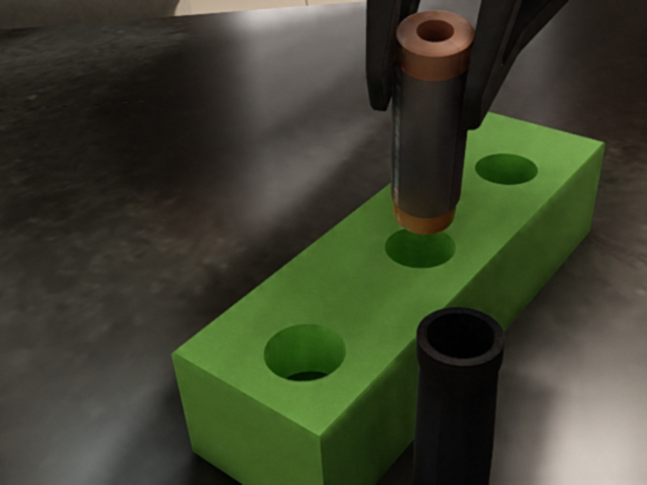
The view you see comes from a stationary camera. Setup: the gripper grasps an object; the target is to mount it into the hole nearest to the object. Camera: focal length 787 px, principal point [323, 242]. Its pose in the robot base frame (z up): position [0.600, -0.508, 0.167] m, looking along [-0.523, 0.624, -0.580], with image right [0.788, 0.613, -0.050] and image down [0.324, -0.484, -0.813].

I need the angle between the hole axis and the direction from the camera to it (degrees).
54°

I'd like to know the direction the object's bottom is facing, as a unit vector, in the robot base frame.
[-0.15, 0.21, -0.97]

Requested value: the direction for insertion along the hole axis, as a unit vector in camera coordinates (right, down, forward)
[0.05, 0.81, 0.58]

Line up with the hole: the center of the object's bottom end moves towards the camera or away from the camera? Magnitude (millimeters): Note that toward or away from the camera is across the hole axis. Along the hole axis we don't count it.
Away, 2 mm

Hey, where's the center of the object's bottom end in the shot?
[424, 212]

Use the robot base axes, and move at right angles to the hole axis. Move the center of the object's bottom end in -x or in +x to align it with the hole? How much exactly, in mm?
-x, 2 mm

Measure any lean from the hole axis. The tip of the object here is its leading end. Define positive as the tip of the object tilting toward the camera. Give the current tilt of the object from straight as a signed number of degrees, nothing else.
-15

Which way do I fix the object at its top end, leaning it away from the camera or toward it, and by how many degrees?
Away from the camera, 15°

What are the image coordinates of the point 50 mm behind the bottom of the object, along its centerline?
[433, 60]

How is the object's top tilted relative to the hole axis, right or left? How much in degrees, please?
Right, 1°

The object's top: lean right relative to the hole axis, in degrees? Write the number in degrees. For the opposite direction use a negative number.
1

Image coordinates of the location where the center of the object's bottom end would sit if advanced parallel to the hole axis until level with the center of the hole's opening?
[423, 251]

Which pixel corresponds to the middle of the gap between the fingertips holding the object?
[422, 106]

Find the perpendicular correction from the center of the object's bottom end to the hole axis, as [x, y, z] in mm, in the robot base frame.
[-1.9, 1.5, 0.0]

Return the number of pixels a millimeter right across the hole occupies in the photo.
3.6

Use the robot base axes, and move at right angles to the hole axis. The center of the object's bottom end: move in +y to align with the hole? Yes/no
Yes

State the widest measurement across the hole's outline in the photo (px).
71 px

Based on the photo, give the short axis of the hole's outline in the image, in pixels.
41 px

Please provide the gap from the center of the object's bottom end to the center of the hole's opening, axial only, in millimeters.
13 mm

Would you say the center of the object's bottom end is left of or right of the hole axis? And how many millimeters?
Right, 1 mm

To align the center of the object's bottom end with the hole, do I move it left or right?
Left

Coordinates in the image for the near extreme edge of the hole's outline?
[419, 268]

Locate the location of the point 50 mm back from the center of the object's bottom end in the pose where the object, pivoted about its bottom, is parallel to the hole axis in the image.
[429, 31]

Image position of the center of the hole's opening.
[420, 246]

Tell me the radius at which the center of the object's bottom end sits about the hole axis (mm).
2 mm
